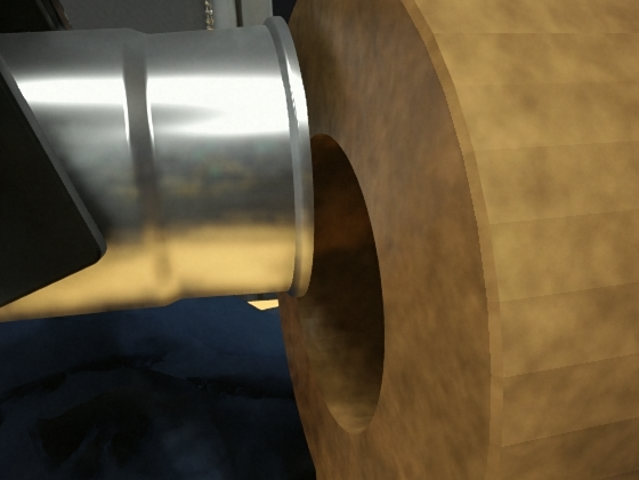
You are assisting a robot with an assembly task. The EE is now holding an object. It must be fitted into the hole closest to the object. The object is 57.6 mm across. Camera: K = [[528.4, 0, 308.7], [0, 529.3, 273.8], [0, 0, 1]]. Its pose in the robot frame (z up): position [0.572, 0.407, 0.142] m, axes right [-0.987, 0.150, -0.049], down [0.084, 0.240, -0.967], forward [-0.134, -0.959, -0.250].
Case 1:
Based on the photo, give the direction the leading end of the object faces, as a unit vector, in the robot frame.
[-1.00, -0.04, 0.02]
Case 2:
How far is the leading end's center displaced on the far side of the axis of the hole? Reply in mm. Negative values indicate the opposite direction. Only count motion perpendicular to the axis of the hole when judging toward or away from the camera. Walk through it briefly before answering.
Leading end at (285, 164), hole at (326, 284)
Gap along the axis ≈ 3.3 mm
Pushed straight in, it lands at (300, 163)
Its miss has a component of 15.5 px to the far side
Scale that way ≈ 1.25 px/mm
Offset = 15.5 / 1.25 = 12.4 mm
Answer: 12.4
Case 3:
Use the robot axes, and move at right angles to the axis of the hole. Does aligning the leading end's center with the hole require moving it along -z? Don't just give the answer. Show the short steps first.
Move toward the bottom of the picture ≈ 25.5 mm, along [-0.02, 0.16, -0.99]
Move to the far side ≈ -12.4 mm, along [0.11, -0.98, -0.16]
z: 25.5 × -0.99 + -12.4 × -0.16 = -23.3 mm
Answer: Yes
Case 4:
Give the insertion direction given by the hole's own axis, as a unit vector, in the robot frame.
[-0.99, -0.12, 0.00]
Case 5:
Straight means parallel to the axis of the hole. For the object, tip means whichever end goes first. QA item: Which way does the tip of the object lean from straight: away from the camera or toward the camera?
The tip leans 4° toward the camera.
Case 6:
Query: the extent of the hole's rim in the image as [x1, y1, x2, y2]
[291, 133, 384, 433]
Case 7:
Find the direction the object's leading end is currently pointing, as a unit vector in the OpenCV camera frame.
[0.98, -0.11, 0.17]
